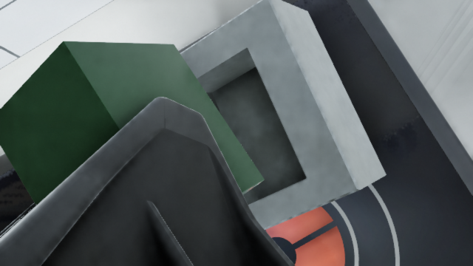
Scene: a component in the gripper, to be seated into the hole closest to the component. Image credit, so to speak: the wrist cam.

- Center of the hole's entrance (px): (237, 132)
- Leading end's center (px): (180, 140)
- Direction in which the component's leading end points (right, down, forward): [0.42, -0.14, 0.90]
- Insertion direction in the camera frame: [0.47, -0.06, 0.88]
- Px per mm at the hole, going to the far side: 3.1
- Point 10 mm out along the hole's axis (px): (219, 134)
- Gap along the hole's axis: 28.2 mm
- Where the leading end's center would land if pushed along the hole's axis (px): (235, 133)
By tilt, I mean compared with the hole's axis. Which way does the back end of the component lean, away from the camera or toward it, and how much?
Toward the camera, 2 degrees.
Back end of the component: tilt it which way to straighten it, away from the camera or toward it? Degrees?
Away from the camera, 2°
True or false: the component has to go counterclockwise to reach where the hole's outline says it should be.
False.
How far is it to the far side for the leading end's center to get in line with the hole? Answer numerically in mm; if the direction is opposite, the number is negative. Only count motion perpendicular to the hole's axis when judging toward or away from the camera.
-0.5
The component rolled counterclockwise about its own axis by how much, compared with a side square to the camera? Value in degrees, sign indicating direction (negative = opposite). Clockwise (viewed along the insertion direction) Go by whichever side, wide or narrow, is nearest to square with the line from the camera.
+20
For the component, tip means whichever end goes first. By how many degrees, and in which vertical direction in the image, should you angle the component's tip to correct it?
5° down
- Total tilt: 5°
